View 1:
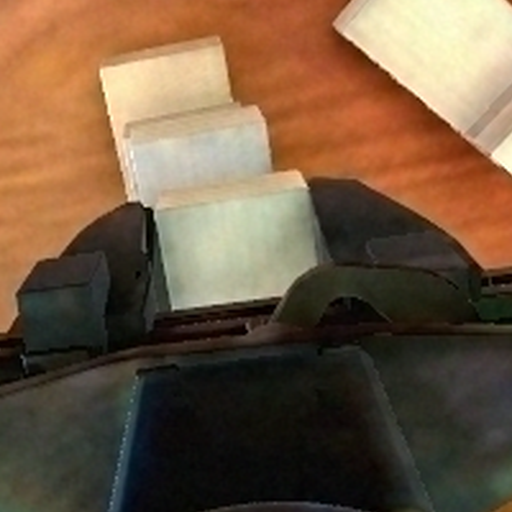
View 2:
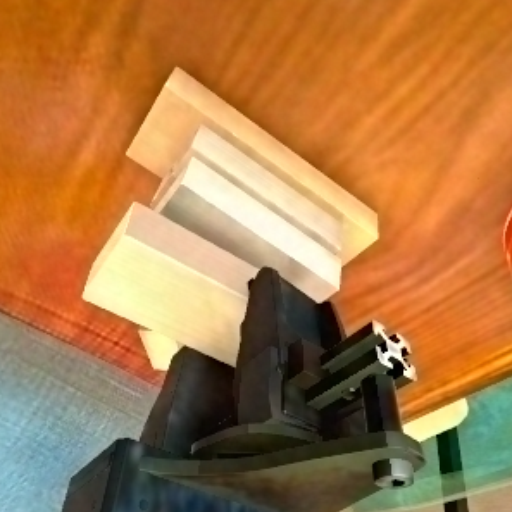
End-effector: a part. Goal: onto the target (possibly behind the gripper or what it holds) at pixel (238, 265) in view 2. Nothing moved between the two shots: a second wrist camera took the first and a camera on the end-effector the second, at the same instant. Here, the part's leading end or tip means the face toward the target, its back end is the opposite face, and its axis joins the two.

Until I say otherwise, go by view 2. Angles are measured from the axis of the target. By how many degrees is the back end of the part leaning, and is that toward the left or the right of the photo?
7°, toward the right.

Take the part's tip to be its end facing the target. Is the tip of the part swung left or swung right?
It's swung left.

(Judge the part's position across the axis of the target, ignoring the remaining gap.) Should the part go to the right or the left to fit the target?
It should go to the right.

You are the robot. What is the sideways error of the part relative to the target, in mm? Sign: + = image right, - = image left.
-10.0 mm
